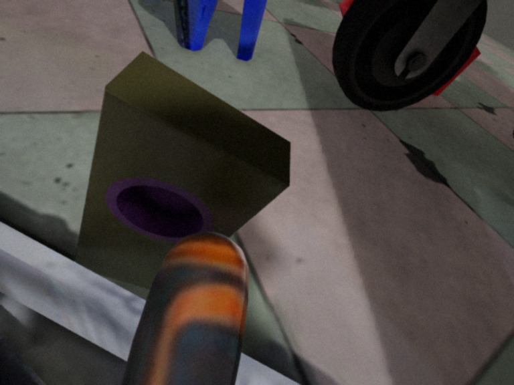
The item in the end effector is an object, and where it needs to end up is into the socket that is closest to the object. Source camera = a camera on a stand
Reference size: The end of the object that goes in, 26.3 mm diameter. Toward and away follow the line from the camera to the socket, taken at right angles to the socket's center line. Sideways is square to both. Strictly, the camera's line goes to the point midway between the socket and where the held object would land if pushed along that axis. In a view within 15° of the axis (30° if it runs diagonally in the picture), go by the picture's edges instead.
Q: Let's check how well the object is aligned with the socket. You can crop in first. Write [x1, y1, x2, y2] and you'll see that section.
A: [0, 95, 290, 385]
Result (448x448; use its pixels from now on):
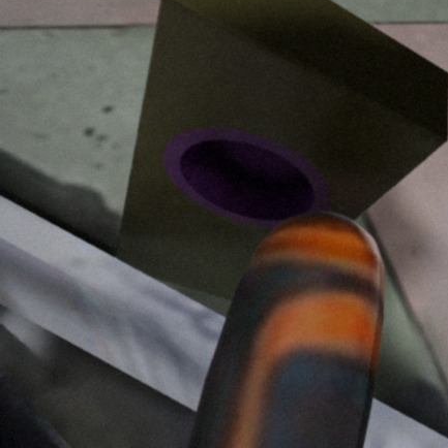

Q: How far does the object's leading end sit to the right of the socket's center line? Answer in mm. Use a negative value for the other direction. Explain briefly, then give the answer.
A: Leading end at [330, 222], socket at [248, 185]
Gap along the axis ≈ 4.4 mm
Pushed straight in, it lands at [334, 205]
Its miss has a component of 88.2 px to the right
Scale that way ≈ 4.64 px/mm
Offset = 88.2 / 4.64 = 19.0 mm
=> 19.0

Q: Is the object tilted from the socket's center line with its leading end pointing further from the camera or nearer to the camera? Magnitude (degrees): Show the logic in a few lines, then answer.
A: Leading end at [330, 222]
20 mm back along its center line: [308, 319]
If it were straight, that would be at [307, 317]
The difference has a component of 2.5 px further from the camera
At about 1.88 px/mm, that's 2.5 / 1.88 = 1.3 mm
Its back end leans asin(1.3 / 20) = 4° that way, so its leading end points nearer to the camera
=> 4° nearer

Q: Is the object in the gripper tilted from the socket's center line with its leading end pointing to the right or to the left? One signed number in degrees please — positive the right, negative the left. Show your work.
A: Leading end at [330, 222]
20 mm back along its center line: [308, 319]
If it were straight, that would be at [307, 317]
The difference has a component of 2.3 px to the right
At about 5.42 px/mm, that's 2.3 / 5.42 = 0.4 mm
Its back end leans asin(0.4 / 20) = 1° that way, so its leading end points to the left
=> -1

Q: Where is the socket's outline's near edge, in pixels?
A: [255, 145]

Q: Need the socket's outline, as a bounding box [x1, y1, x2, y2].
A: [179, 139, 314, 220]

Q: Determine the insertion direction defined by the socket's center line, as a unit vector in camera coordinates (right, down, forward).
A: [0.10, -0.74, 0.66]

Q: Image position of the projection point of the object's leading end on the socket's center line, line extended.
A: [241, 201]
